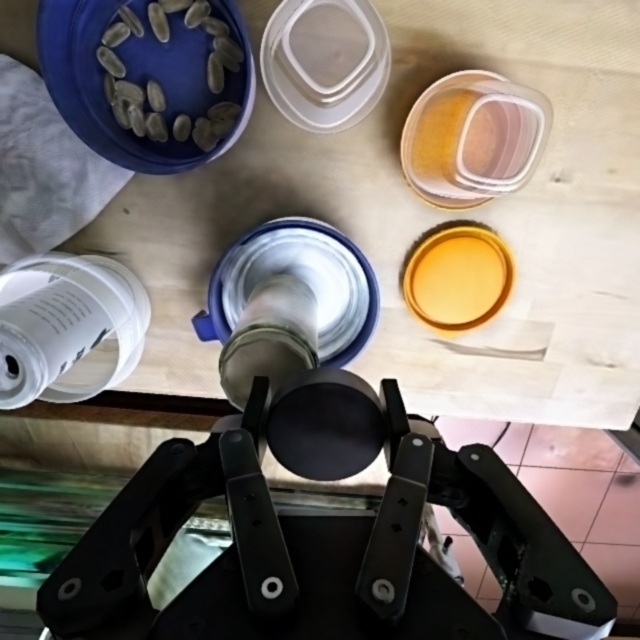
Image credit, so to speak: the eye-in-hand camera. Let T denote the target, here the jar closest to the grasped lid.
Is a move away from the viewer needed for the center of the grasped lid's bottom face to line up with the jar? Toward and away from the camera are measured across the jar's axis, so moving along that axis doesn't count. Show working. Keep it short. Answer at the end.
Leading end at [325, 417], jar at [266, 380]
Gap along the axis ≈ 16.7 mm
Pushed straight on, it lands at [324, 396]
Its miss has a component of 10.8 px away from the viewer
Scale that way ≈ 1.83 px/mm
Offset = 10.8 / 1.83 = 5.9 mm
Answer: no
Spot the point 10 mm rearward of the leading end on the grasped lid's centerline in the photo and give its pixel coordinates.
[325, 431]
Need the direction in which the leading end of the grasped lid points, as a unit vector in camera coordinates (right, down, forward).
[0.01, -0.37, 0.93]
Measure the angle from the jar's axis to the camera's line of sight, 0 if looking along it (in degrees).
31 degrees
